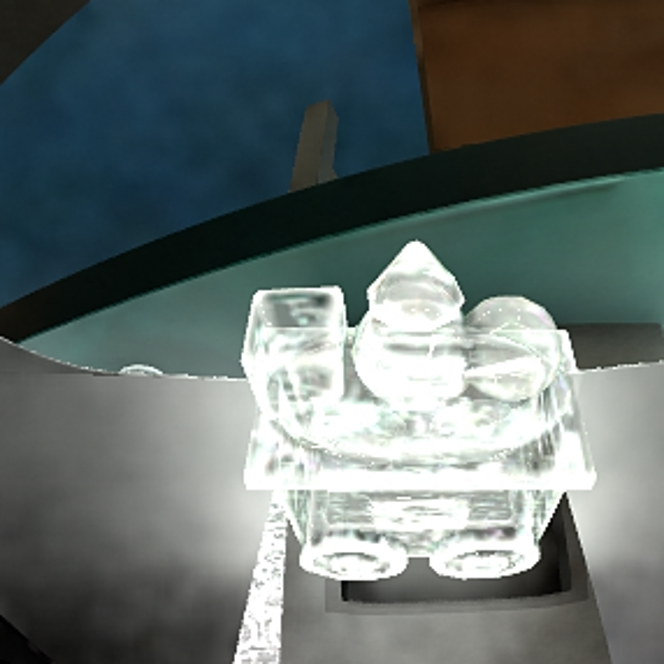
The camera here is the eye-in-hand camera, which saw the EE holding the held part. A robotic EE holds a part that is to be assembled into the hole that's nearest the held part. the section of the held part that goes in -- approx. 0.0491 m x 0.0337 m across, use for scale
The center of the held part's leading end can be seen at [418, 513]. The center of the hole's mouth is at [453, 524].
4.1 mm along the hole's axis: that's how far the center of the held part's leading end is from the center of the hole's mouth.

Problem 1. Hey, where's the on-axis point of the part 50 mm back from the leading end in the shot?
[411, 381]
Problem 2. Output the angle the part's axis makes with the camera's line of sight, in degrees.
24°
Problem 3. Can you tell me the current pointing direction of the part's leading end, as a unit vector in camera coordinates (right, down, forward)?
[0.08, 0.53, 0.85]
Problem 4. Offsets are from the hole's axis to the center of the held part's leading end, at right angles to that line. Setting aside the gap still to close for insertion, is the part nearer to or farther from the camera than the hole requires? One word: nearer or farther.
farther
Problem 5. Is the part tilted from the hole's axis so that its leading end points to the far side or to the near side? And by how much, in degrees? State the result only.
near side, 1°
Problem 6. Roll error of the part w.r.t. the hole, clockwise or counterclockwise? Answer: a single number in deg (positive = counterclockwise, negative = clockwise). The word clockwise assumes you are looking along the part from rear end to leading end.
-1
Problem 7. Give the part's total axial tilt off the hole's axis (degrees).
1°
